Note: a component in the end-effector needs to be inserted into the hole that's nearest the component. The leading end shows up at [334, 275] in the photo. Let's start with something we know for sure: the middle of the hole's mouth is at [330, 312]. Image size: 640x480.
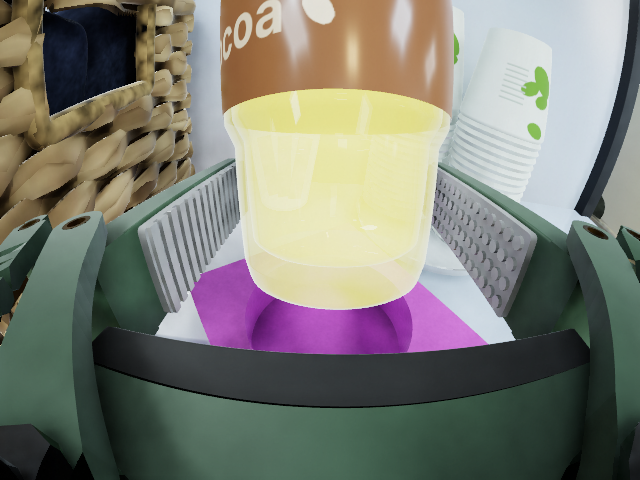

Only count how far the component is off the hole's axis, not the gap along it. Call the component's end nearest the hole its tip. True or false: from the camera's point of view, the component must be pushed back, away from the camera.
False
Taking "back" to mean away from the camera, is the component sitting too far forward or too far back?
too far back
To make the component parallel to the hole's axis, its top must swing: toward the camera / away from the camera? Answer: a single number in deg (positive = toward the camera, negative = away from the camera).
23
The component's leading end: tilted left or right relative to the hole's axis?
Right
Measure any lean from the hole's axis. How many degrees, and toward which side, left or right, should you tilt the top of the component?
6 degrees, right
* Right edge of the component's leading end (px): [411, 277]
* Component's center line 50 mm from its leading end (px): [337, 142]
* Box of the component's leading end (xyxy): [255, 252, 412, 313]
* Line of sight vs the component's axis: 68°
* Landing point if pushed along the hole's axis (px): [330, 298]
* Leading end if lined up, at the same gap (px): [334, 290]
